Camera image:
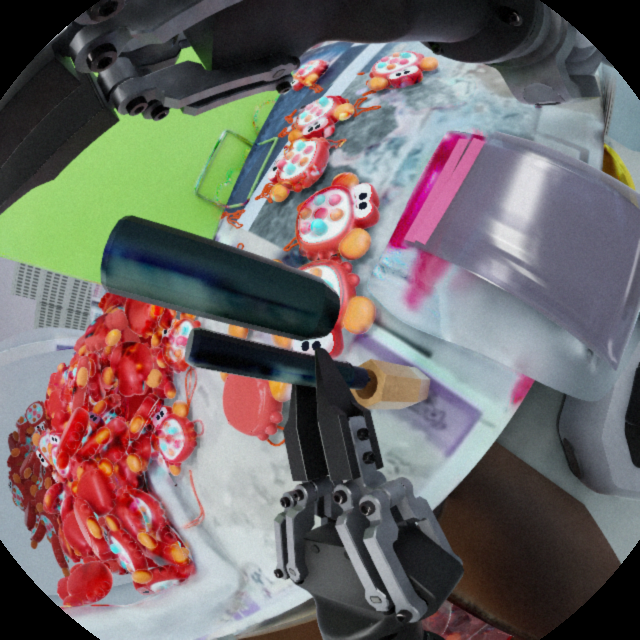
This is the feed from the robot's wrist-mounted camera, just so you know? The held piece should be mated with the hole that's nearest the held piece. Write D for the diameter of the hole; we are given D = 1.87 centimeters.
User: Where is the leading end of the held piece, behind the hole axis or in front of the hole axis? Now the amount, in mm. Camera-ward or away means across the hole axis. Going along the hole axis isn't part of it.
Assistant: in front, 5 mm
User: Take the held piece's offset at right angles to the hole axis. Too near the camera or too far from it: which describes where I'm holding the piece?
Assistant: Too near the camera.
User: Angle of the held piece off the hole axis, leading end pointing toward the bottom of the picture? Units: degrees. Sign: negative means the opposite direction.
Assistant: 1
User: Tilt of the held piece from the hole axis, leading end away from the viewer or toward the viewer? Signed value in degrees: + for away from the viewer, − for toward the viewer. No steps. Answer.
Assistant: 1
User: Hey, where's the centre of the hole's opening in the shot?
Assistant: (365, 384)
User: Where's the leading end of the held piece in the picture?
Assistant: (369, 379)
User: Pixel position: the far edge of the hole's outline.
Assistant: (354, 382)
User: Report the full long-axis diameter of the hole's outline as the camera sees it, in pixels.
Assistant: 31 px
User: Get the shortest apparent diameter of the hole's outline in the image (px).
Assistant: 22 px
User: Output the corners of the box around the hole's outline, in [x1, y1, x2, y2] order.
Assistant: [354, 368, 377, 399]
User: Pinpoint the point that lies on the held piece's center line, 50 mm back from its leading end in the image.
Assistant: (299, 368)
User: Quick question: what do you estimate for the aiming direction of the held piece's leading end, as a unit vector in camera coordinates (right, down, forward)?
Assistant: [0.77, 0.25, 0.59]
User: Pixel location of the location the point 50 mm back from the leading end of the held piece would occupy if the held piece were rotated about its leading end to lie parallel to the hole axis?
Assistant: (298, 369)
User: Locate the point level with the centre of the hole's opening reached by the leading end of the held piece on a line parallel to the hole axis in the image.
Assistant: (372, 380)
